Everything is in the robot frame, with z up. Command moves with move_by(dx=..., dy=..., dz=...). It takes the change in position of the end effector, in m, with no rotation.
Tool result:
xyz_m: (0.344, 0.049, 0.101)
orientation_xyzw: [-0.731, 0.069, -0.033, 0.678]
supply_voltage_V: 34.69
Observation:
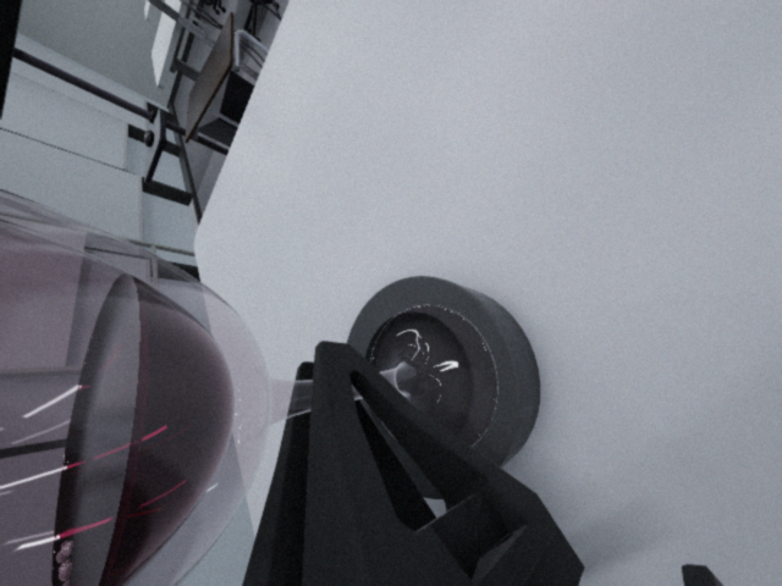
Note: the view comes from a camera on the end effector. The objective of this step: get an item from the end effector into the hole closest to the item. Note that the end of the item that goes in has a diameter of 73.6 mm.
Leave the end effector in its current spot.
move_by(dx=0.000, dy=0.000, dz=0.000)

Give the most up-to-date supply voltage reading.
34.69 V

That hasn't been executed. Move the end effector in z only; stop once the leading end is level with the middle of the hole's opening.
move_by(dx=0.000, dy=0.000, dz=-0.006)
